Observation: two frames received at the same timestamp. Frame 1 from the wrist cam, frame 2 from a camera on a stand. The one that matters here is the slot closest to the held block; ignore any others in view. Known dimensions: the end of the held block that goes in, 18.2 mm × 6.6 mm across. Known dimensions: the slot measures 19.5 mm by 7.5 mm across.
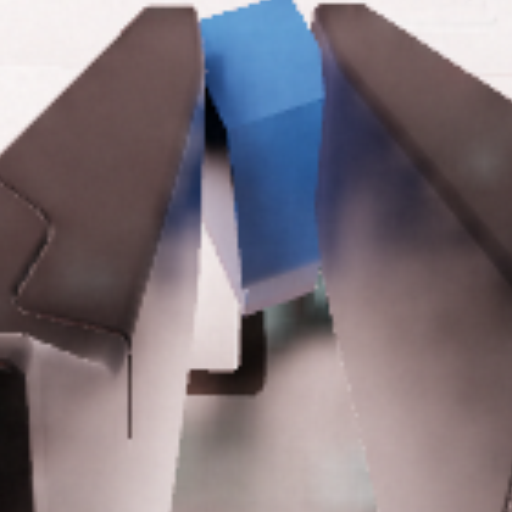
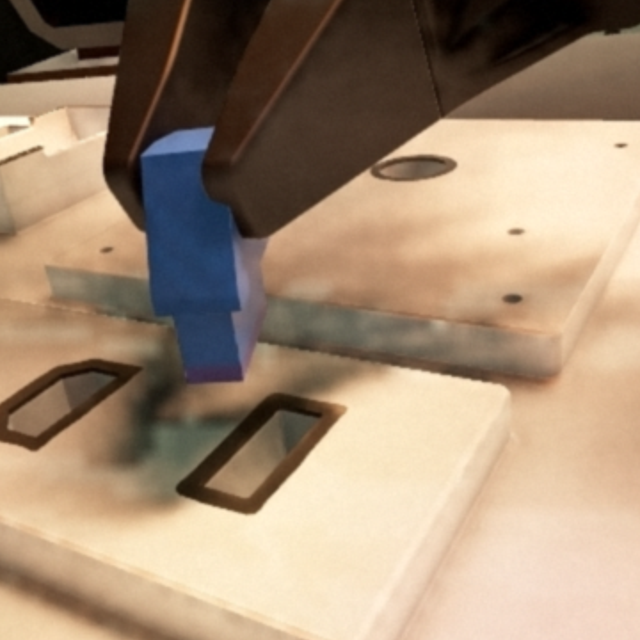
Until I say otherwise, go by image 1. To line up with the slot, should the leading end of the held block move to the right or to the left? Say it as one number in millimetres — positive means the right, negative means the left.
-2.9
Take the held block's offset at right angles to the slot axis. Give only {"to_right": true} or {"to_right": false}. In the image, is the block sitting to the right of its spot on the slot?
{"to_right": true}
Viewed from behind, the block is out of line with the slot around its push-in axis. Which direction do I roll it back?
Clockwise
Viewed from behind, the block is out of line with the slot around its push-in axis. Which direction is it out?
Counterclockwise
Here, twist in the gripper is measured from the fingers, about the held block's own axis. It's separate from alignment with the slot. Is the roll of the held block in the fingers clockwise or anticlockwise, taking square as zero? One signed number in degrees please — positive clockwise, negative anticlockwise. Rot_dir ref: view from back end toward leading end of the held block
-20
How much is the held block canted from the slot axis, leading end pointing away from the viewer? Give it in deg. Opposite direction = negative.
-1
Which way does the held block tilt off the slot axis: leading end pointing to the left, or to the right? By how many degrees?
0 deg
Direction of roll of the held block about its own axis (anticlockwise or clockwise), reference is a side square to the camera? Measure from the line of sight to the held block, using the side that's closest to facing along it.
Anticlockwise
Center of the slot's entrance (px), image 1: [202, 277]
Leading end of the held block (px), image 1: [239, 216]
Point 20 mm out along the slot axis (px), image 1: [209, 185]
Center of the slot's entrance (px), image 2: [264, 447]
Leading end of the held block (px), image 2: [230, 343]
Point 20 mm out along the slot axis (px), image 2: [242, 309]
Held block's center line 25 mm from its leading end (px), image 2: [193, 146]
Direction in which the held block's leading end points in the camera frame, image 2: [0.14, 0.89, 0.44]
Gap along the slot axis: 14.7 mm
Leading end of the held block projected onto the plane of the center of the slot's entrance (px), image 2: [247, 441]
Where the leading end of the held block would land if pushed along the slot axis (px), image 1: [231, 281]
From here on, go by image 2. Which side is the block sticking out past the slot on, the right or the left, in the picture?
left
